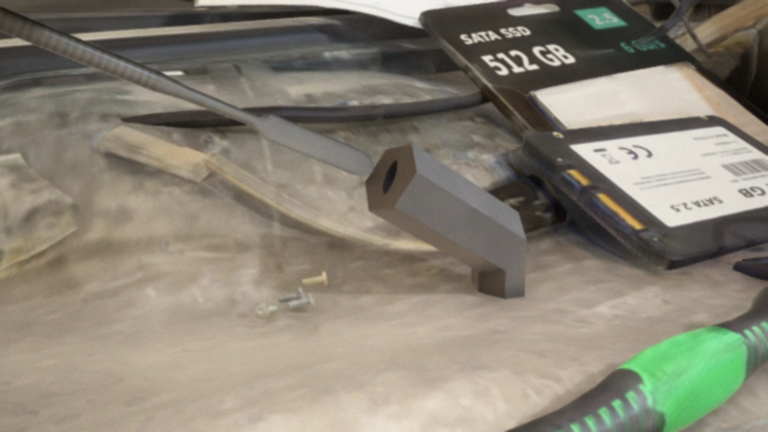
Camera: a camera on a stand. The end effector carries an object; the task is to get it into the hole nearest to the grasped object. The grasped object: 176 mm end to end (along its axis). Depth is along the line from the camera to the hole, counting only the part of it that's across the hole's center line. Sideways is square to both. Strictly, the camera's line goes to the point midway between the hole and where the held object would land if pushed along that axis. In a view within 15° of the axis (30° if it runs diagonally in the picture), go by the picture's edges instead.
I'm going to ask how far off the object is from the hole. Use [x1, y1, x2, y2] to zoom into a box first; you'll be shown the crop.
[260, 90, 420, 250]
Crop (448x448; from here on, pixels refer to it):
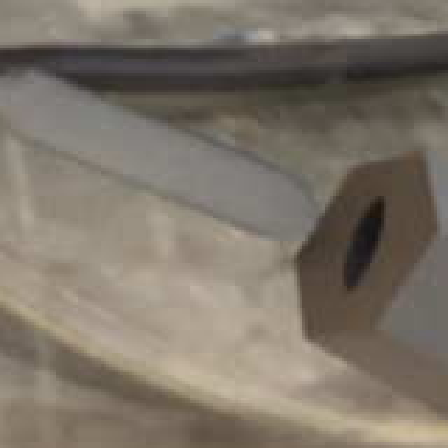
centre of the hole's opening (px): [364, 244]
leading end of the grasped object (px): [317, 219]
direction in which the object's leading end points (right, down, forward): [0.79, 0.29, 0.54]
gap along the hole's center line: 2.2 mm
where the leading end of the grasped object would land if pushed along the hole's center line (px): [336, 231]
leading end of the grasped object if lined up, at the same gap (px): [344, 232]

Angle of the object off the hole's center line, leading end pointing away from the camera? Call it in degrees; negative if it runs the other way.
-1

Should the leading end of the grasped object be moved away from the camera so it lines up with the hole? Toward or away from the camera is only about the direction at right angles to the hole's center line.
no

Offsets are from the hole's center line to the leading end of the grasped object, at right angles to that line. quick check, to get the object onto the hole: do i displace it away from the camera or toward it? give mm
toward the camera, 4.7 mm

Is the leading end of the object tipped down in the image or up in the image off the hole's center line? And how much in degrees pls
up, 8°

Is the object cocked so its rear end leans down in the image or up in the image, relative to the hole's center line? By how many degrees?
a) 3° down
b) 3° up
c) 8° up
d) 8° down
d
